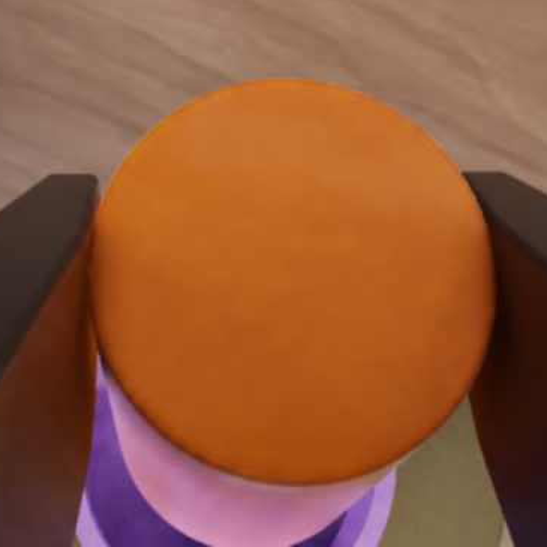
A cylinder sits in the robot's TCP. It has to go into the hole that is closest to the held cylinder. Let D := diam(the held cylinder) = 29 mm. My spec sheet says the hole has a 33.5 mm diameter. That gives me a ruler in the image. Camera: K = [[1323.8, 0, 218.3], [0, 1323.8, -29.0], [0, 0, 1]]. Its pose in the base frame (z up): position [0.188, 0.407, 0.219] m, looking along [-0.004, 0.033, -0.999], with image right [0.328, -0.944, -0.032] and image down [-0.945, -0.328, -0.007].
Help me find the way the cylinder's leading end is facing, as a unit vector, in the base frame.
[-0.45, -0.09, -0.89]
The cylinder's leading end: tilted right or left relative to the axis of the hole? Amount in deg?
2° right
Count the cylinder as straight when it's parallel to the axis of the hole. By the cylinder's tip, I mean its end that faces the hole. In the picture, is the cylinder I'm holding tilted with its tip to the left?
No
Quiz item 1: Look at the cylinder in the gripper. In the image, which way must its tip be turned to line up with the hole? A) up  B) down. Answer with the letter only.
A
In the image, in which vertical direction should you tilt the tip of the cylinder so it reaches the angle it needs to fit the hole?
Up
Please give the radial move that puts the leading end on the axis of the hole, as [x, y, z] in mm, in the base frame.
[-4.4, 0.0, 1.7]
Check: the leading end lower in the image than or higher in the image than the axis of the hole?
higher
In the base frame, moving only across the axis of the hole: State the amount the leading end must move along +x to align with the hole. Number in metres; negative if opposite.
-0.004
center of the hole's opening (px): (230, 453)
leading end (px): (248, 409)
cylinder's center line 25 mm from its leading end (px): (262, 364)
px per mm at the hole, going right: 8.8
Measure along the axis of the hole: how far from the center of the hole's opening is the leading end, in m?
Unclear when looking along the axis: roughly 0.000 to 0.008 m. A side view would help.
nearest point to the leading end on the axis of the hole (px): (234, 452)
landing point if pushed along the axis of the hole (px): (243, 412)
